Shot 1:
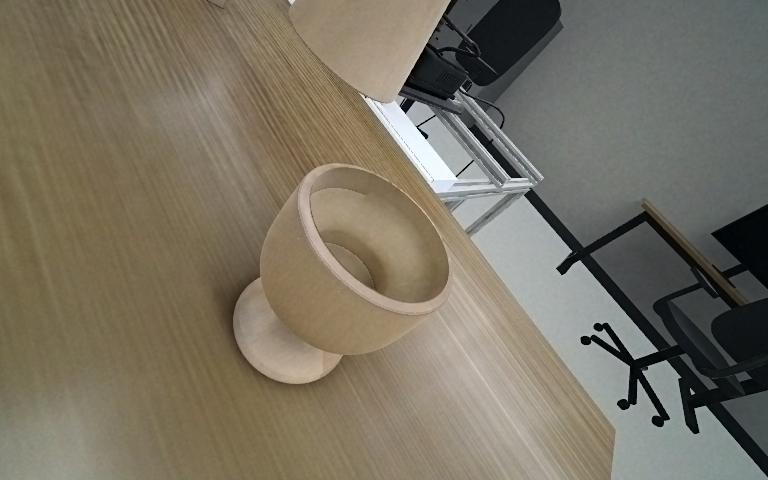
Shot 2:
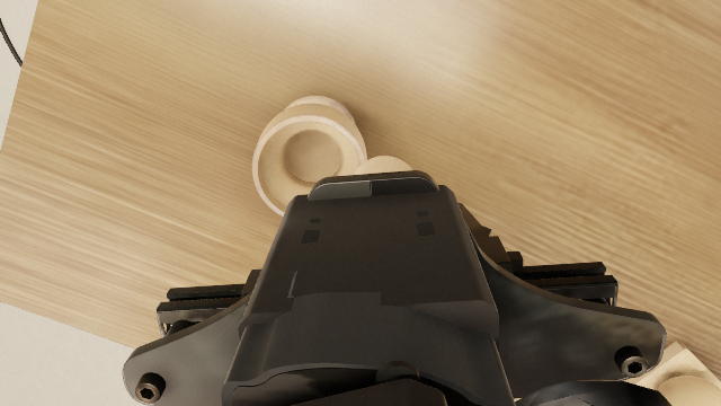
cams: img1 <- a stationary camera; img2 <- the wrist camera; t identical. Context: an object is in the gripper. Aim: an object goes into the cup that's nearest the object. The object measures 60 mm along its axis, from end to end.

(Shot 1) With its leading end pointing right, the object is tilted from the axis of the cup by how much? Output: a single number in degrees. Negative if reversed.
-4

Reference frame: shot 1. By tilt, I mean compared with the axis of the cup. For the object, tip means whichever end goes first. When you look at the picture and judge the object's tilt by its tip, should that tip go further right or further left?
The tip should go further right.

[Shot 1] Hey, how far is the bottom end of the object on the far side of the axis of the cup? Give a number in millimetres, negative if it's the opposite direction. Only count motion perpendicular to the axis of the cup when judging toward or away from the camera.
2
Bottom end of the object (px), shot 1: [346, 56]
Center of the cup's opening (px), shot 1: [385, 229]
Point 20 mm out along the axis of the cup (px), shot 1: [437, 174]
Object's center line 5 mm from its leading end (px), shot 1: [361, 34]
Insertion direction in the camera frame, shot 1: [-0.57, 0.58, 0.58]
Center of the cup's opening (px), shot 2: [309, 171]
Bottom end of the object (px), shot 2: [384, 187]
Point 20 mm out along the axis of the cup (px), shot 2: [306, 188]
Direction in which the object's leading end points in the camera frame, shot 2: [0.05, -0.37, 0.93]
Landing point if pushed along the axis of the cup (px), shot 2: [380, 166]
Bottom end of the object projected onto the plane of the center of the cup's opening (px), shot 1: [293, 153]
